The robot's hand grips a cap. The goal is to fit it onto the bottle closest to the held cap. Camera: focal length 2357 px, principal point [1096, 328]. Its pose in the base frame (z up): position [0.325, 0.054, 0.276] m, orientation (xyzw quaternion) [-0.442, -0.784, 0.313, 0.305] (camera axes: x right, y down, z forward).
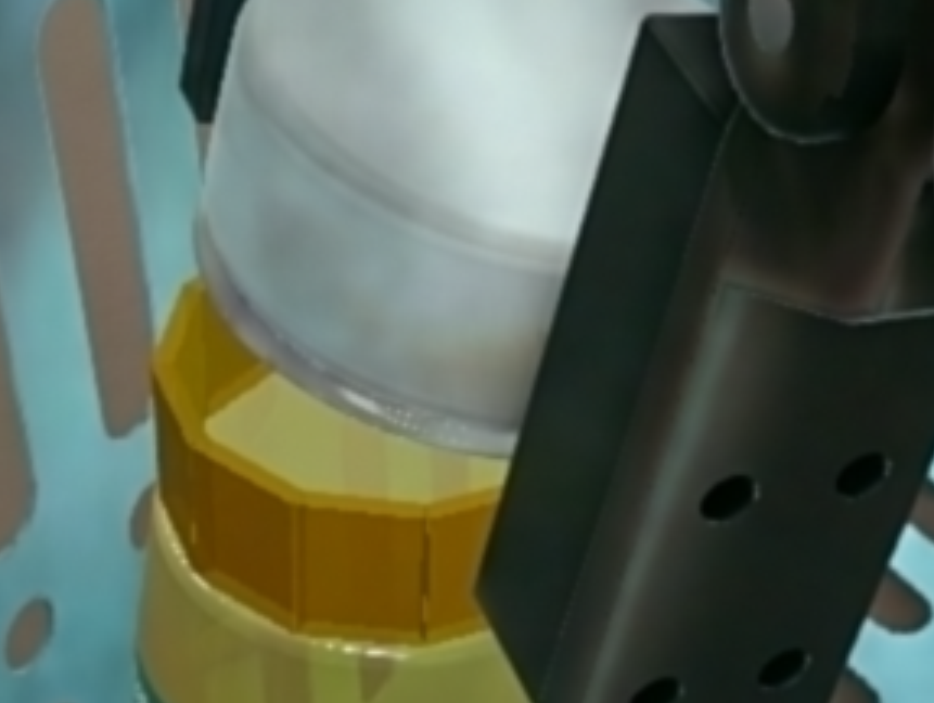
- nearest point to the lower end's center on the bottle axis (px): [406, 283]
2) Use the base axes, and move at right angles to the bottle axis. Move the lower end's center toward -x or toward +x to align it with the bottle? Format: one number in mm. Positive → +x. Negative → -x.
+4.4
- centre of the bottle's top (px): [404, 352]
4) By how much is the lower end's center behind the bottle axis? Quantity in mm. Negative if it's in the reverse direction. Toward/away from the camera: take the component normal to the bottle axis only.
+1.5
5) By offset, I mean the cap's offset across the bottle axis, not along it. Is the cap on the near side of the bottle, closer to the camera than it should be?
No
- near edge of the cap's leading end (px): [484, 462]
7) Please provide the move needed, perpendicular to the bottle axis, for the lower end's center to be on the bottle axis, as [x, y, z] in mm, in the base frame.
[4.4, -3.5, 0.0]
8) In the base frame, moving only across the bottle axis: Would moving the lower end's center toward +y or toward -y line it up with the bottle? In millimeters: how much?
-y, 3.5 mm
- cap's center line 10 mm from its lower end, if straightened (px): [494, 157]
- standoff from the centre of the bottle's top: 6.3 mm
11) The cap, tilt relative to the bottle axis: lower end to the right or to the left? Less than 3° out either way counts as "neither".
left
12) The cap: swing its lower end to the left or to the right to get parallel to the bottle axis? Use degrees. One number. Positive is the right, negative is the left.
+9.5
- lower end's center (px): [487, 272]
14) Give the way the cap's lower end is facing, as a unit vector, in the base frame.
[0.11, -0.13, -0.99]
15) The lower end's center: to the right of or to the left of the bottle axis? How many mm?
right, 5.4 mm
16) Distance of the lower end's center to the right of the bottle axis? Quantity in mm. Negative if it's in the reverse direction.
+5.4
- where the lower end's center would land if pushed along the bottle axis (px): [484, 341]
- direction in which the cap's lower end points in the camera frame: [-0.36, 0.75, 0.55]
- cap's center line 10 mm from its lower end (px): [519, 159]
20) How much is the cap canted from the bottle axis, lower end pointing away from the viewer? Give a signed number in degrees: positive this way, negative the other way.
-0.9
